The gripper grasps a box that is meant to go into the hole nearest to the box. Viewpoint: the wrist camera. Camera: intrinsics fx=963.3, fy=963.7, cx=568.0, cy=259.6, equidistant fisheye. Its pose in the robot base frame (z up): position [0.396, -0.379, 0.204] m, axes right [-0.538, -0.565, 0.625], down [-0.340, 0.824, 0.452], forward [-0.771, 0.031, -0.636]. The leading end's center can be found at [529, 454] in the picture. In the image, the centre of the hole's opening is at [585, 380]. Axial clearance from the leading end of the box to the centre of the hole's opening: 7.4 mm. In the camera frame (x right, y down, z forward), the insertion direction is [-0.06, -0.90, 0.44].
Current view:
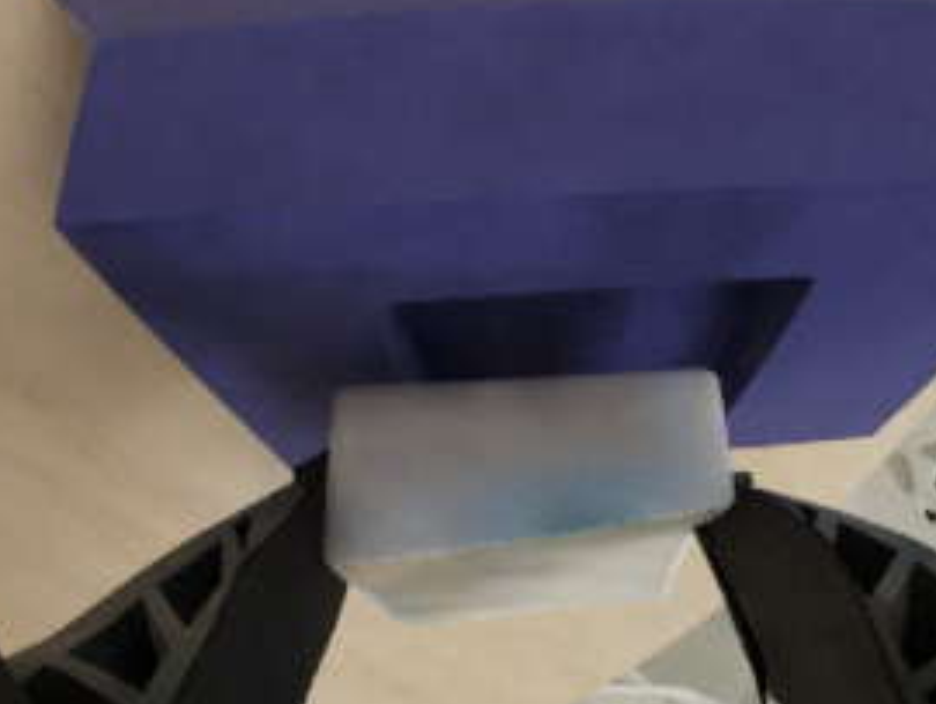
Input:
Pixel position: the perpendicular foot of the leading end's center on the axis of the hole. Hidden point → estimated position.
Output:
[588, 428]
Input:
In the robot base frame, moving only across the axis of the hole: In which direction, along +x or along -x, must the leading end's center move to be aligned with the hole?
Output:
+x
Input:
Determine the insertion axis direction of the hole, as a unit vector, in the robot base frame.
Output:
[0.00, -0.69, -0.72]
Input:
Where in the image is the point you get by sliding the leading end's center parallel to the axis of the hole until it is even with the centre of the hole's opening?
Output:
[526, 410]
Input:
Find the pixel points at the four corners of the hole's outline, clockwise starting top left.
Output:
[362, 299], [818, 275], [728, 429], [430, 446]
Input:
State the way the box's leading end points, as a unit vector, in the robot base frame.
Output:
[-0.09, -0.66, -0.75]
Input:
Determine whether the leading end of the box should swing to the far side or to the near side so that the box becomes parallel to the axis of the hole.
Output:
Near side
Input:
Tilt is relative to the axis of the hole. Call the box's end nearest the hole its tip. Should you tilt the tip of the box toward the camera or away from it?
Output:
toward
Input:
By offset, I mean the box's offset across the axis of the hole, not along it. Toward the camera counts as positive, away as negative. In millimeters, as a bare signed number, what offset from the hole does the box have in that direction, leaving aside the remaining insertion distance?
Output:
-13
